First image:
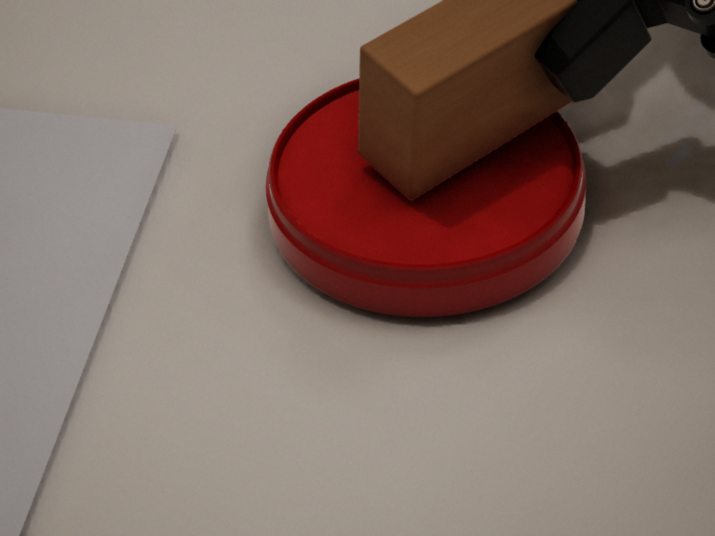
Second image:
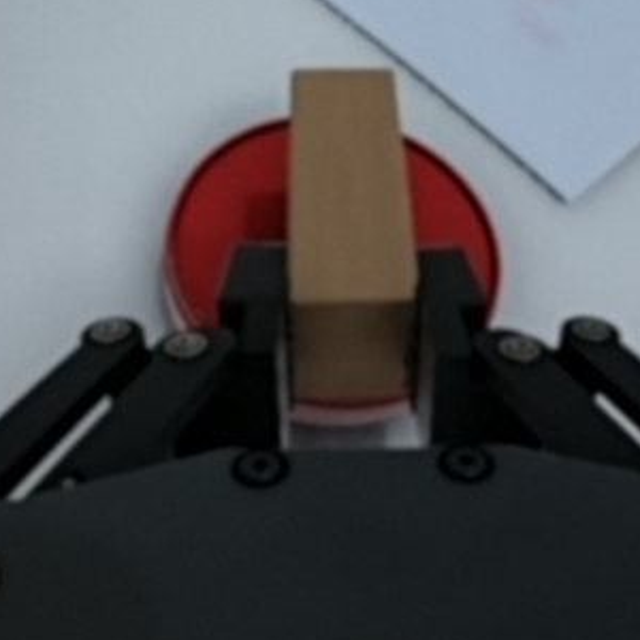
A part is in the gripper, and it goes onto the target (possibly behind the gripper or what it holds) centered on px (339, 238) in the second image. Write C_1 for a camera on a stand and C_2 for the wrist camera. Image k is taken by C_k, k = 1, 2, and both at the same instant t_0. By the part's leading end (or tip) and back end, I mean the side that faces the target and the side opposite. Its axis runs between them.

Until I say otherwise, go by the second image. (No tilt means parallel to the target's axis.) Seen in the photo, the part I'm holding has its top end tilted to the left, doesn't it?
Yes

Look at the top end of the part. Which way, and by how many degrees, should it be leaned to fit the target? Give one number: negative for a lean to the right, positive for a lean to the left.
-8°

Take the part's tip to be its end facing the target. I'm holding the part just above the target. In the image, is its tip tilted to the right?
Yes

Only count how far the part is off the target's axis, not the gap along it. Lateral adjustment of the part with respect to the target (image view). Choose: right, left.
Left

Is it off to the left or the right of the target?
right

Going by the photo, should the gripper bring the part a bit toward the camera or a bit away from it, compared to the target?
A bit away from the camera, 11 mm.
